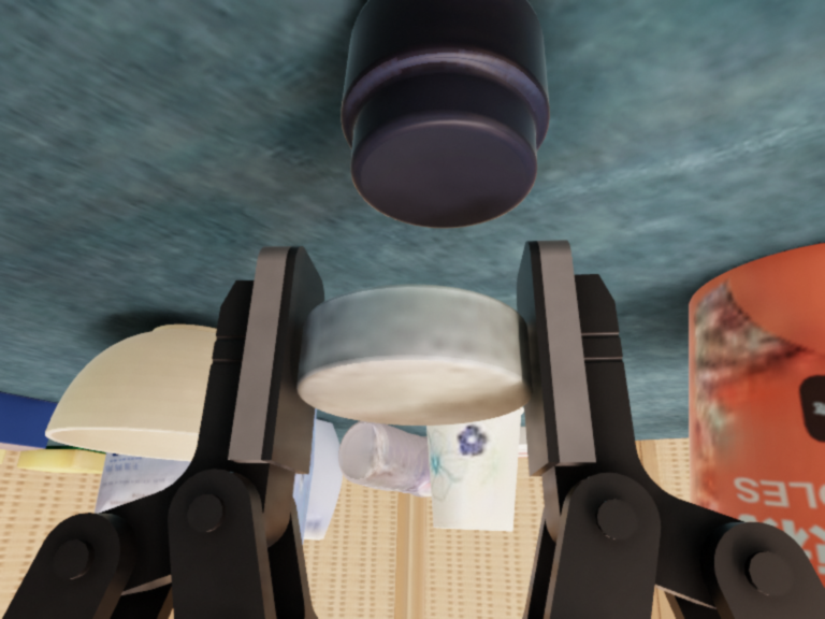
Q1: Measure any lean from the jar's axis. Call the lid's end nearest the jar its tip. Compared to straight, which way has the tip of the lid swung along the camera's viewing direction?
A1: Away from the camera

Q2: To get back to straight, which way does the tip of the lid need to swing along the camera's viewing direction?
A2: Toward the camera

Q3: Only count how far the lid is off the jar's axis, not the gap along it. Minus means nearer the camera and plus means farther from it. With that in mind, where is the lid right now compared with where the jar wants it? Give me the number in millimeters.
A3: +8.5 mm

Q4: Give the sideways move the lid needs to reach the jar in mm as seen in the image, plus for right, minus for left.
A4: +4.0 mm
